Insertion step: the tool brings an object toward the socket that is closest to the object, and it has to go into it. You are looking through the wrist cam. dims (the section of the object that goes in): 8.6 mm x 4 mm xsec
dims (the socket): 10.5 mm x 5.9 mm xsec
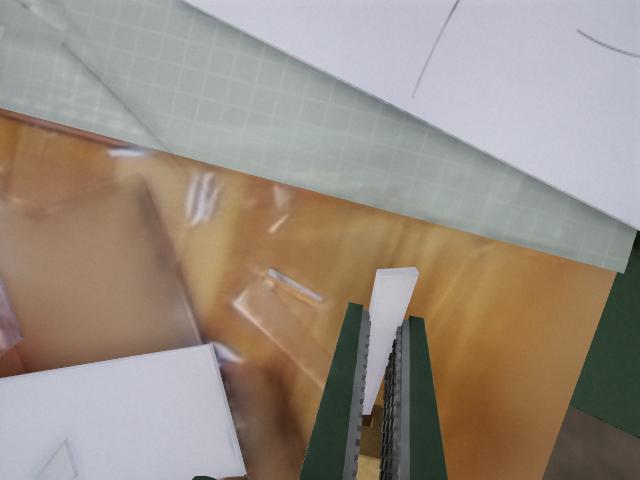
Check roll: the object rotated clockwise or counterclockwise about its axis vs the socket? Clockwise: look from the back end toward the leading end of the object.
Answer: Counterclockwise
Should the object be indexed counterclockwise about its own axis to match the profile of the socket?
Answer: No
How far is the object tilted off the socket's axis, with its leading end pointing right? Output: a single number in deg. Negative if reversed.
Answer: 1
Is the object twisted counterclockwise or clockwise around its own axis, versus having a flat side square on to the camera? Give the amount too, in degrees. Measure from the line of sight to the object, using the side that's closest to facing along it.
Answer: 20° counterclockwise
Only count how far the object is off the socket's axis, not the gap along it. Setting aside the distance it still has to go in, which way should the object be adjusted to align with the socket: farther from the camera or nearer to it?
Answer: Nearer
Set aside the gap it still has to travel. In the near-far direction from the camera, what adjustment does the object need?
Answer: Move it nearer the camera.
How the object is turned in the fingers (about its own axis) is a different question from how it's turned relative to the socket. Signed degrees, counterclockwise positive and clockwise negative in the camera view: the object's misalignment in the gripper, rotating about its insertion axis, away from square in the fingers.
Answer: 14°
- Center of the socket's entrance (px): (357,417)
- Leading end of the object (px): (359,411)
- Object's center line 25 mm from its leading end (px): (375,352)
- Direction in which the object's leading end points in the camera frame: [-0.16, 0.88, 0.44]
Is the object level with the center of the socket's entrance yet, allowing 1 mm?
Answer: Yes
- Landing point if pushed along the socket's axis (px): (359,412)
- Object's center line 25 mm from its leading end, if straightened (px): (376,353)
